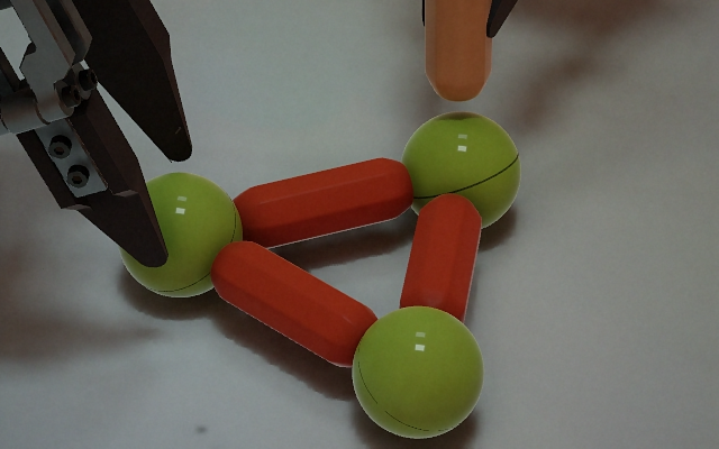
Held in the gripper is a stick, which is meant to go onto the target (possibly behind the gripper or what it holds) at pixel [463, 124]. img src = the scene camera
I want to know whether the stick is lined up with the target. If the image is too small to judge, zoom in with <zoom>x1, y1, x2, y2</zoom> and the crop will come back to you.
<zoom>360, 0, 580, 220</zoom>
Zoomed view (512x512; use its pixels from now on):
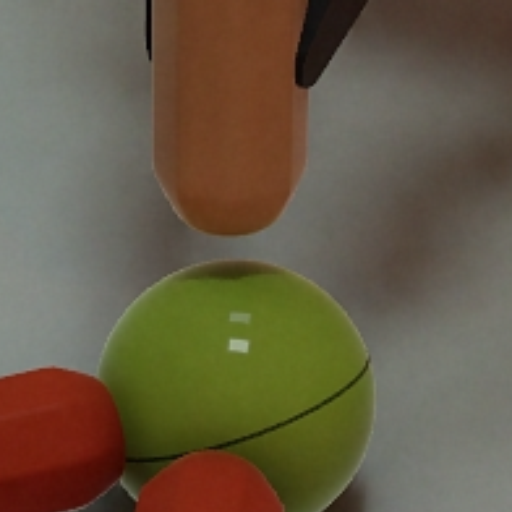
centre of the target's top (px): (242, 289)
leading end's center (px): (229, 211)
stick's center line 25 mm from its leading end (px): (231, 32)
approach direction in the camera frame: [-0.03, 0.76, 0.65]
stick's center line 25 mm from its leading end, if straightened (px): (240, 45)
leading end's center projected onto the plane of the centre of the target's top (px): (227, 237)

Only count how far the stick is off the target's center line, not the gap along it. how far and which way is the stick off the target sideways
2.3 mm left

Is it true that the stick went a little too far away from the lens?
Yes

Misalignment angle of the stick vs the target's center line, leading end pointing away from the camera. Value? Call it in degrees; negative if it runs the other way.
-6

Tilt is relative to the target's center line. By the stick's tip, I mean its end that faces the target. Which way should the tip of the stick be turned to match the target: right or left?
Left
